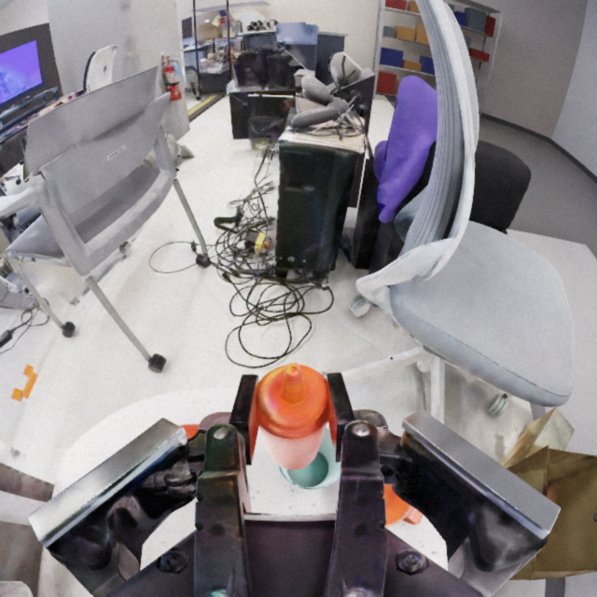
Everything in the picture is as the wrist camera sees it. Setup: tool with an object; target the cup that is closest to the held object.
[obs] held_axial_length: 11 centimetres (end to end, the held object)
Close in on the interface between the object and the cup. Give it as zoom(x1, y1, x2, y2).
zoom(220, 350, 430, 560)
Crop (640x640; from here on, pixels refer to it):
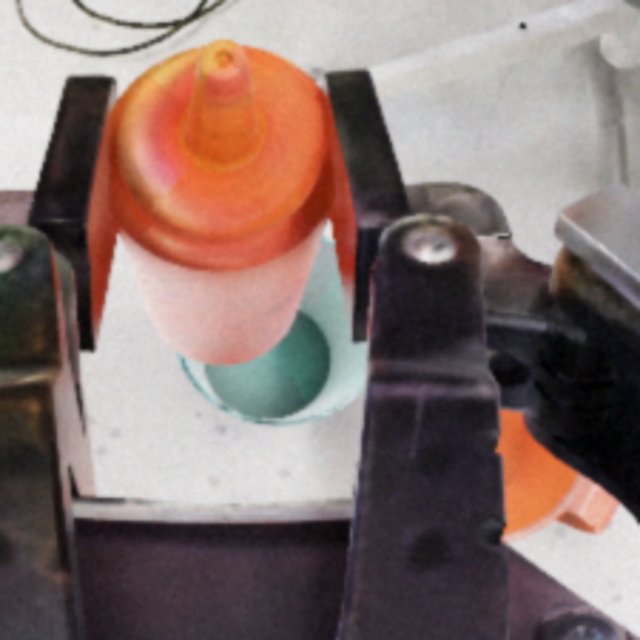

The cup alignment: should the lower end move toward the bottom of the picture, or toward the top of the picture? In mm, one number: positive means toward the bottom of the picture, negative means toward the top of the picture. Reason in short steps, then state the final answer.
Lower end at (222, 292), cup at (281, 324)
Gap along the axis ≈ 4.7 mm
Pushed straight in, it lands at (222, 296)
Its miss has a component of 28.1 px toward the top of the picture
Scale that way ≈ 4.18 px/mm
Offset = 28.1 / 4.18 = 6.7 mm
Final answer: 6.7

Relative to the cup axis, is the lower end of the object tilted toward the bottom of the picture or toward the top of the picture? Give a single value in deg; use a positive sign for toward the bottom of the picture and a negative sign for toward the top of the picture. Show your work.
Lower end at (222, 292)
50 mm back along its center line: (228, 245)
If it were straight, that would be at (223, 231)
The difference has a component of 14.0 px toward the bottom of the picture
At about 5.43 px/mm, that's 14.0 / 5.43 = 2.6 mm
Its back end leans asin(2.6 / 50) = 3° that way, so its lower end points toward the top of the picture
Final answer: -3

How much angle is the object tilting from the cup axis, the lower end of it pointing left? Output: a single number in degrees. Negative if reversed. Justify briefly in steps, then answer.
Lower end at (222, 292)
50 mm back along its center line: (228, 245)
If it were straight, that would be at (223, 231)
The difference has a component of 5.0 px right
At about 5.82 px/mm, that's 5.0 / 5.82 = 0.9 mm
Its back end leans asin(0.9 / 50) = 1° that way, so its lower end points left
Final answer: 1

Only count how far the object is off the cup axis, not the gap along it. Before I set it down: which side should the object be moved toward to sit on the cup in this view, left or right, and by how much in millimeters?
Right, 13.2 millimeters

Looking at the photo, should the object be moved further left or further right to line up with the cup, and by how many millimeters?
Further right, 13.2 mm

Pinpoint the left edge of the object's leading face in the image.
(145, 290)

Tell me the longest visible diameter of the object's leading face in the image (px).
153 px

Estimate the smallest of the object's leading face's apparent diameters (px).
144 px

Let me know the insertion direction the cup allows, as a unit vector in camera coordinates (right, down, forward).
[-0.02, 0.65, 0.76]

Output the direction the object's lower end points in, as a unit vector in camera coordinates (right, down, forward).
[-0.04, 0.61, 0.79]
